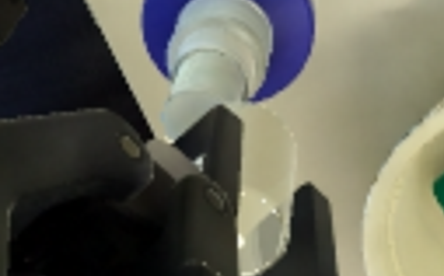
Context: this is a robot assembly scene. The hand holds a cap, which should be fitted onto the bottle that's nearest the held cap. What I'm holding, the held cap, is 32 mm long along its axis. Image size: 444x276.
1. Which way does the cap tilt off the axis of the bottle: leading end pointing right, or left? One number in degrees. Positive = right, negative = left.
-2
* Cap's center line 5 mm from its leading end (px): [241, 161]
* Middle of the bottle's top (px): [197, 122]
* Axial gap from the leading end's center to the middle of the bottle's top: 2.0 mm
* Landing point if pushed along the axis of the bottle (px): [244, 145]
